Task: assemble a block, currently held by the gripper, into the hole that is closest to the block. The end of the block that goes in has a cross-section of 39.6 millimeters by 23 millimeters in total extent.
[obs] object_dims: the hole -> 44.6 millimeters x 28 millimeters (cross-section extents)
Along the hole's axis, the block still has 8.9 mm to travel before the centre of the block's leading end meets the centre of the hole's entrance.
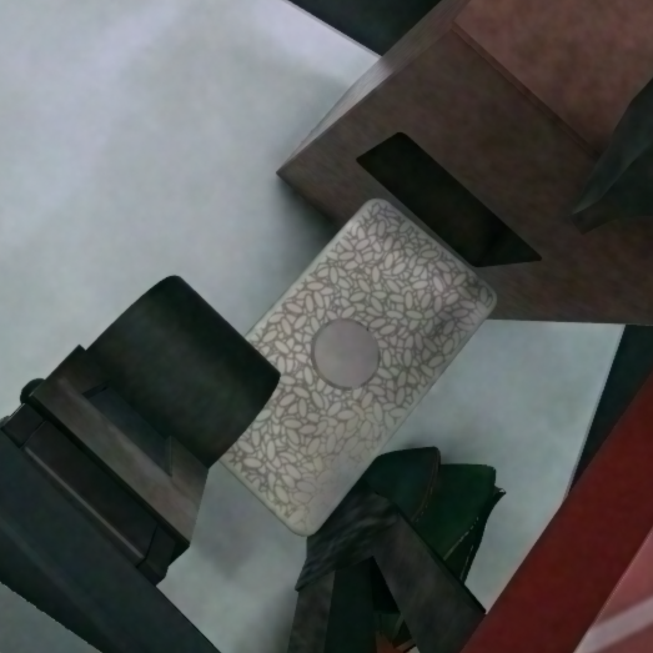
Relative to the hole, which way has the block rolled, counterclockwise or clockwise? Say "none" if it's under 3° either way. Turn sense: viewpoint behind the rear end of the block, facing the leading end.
Counterclockwise
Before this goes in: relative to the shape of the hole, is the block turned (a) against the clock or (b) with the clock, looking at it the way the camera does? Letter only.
a
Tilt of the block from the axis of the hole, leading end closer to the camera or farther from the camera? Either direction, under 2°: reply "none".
none
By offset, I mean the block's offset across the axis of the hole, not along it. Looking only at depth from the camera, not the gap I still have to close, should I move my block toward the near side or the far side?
Toward the near side.
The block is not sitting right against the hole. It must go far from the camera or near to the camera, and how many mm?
Near to the camera, by 10 mm.
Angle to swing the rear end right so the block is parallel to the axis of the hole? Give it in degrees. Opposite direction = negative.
2
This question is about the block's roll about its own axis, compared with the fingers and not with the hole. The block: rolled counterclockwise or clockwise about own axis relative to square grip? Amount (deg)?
Counterclockwise, 11°
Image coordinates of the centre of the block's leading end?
(423, 251)
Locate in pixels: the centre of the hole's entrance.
(441, 205)
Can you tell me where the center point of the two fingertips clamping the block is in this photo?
(274, 409)
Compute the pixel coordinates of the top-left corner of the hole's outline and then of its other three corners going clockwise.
(354, 159), (401, 130), (545, 260), (474, 267)
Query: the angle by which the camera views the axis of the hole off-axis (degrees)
63°
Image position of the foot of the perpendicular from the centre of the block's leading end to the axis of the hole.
(421, 231)
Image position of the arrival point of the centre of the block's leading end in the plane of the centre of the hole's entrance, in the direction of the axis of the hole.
(442, 226)
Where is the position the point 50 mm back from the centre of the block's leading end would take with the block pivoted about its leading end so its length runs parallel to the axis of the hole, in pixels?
(306, 406)
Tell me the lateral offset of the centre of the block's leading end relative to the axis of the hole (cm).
1.0 cm
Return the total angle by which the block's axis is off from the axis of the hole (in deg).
2°
